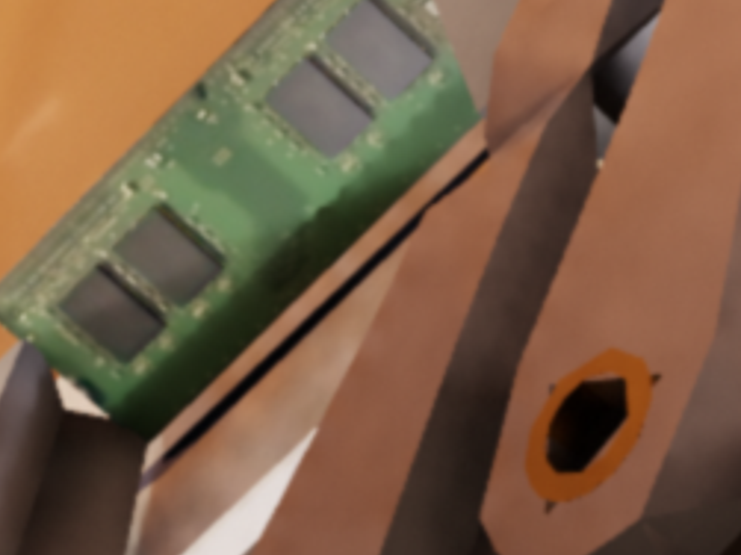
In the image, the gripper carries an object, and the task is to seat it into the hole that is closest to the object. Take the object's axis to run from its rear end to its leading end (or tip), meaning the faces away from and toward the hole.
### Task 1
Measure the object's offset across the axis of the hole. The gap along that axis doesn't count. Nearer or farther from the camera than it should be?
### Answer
nearer
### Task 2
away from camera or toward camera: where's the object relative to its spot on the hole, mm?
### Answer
toward camera, 2.4 mm
